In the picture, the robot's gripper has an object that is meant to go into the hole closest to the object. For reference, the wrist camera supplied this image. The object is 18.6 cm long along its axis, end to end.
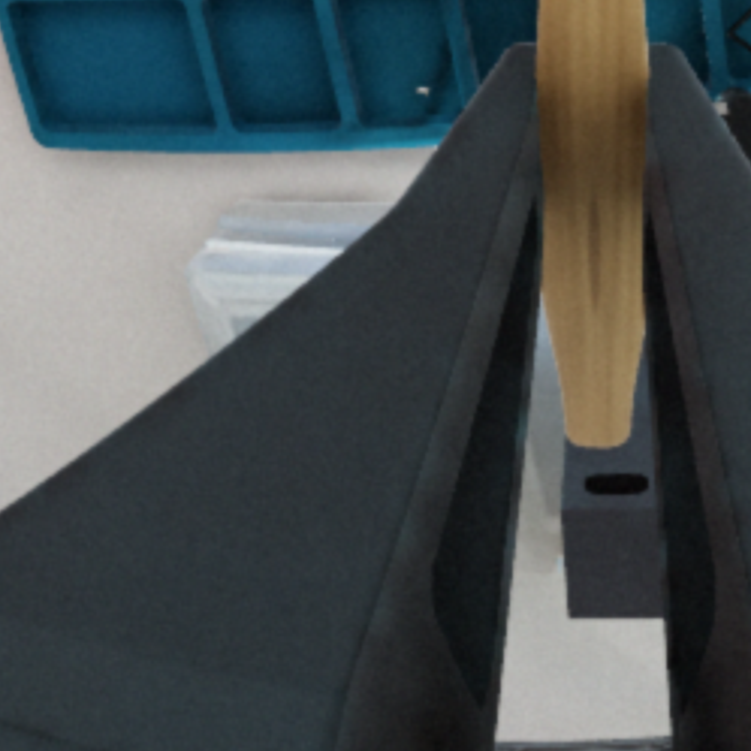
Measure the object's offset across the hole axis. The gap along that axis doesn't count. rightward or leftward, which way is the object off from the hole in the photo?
leftward

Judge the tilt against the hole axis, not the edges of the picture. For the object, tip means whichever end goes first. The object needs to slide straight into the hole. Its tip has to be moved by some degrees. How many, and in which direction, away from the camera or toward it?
26 degrees, toward the camera.

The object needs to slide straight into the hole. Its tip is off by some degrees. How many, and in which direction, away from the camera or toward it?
26 degrees, away from the camera.

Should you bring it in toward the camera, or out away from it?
Out away from it

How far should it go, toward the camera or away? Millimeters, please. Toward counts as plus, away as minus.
-9 mm

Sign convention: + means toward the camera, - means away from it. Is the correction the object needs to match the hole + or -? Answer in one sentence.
The correction is -.
